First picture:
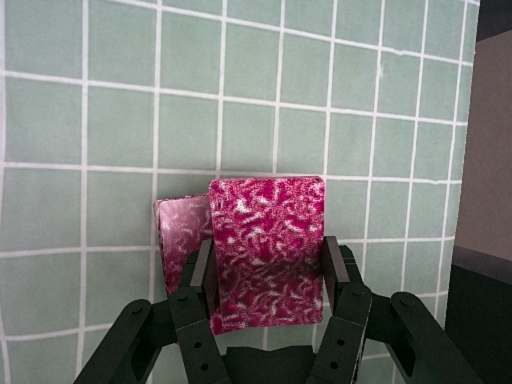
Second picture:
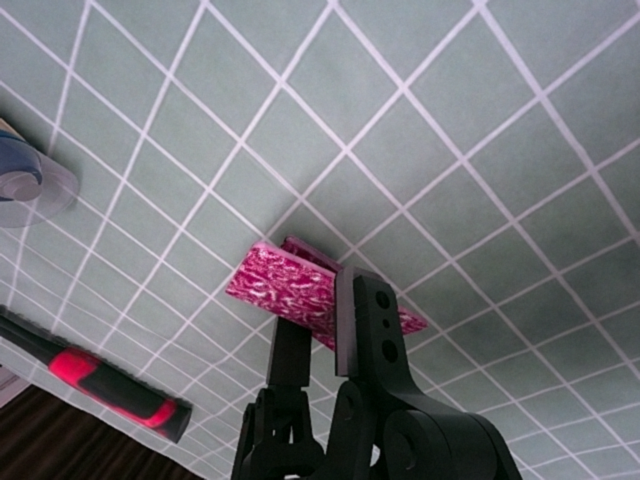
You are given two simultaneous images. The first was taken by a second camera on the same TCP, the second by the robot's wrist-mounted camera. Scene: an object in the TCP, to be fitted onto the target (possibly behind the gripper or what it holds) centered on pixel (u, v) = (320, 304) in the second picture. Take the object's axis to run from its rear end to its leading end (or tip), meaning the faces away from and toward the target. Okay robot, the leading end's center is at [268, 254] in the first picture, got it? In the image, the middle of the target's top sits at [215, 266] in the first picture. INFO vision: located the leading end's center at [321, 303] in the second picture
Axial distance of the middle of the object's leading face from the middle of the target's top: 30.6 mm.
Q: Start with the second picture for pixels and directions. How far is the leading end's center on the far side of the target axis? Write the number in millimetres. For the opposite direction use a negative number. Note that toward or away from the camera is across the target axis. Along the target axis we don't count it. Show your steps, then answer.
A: The second picture: leading end at [321, 303], target at [320, 304]
The first picture: leading end at [268, 254], target at [215, 266]
Let g be the gap along the axis, d the offset away from the second picture's camera, and s the offset to the right in the second picture
s ≈ 0.2 mm
In the second picture it looks -0.7 mm out along the axis: 0.66 g + 0.75 d = -0.7
In the first picture it looks 27.9 mm across the axis (right is positive): -1.0 d + 0.02 s = 27.9
Solving: g = 30.6 mm, d = -27.9 mm
Answer: -27.9

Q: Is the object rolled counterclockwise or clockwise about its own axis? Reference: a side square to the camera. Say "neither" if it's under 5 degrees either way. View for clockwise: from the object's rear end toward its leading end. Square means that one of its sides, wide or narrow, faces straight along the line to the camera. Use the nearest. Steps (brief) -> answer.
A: Across its leading end, its midline runs from [239, 266] to [386, 333]
Square to the camera, that would run from [238, 285] to [407, 322]
So it's rolled about 26° clockwise
Answer: clockwise

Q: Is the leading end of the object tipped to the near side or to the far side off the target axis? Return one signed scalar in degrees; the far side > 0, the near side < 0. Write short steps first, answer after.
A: If it were straight, the object would be seen about 41° from end-on
It's seen about 64° from end-on
Its rear end leans 64 - 41 = 23° to the far side, so its leading end points to the near side
Answer: -23

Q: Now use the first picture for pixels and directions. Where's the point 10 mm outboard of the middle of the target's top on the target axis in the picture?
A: [218, 272]

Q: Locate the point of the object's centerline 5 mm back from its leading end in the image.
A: [268, 258]

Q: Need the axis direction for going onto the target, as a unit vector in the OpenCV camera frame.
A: [-0.31, -0.09, 0.94]

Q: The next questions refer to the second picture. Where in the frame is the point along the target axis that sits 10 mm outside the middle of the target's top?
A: [318, 315]

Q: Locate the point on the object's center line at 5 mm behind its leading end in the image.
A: [319, 312]

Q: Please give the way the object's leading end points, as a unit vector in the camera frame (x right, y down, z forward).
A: [0.19, -0.73, 0.65]

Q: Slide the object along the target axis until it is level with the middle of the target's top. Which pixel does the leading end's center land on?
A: [327, 271]

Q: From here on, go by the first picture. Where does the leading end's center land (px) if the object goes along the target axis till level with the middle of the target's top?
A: [252, 241]

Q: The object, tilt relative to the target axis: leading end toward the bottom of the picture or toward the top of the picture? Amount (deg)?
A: up, 12 degrees
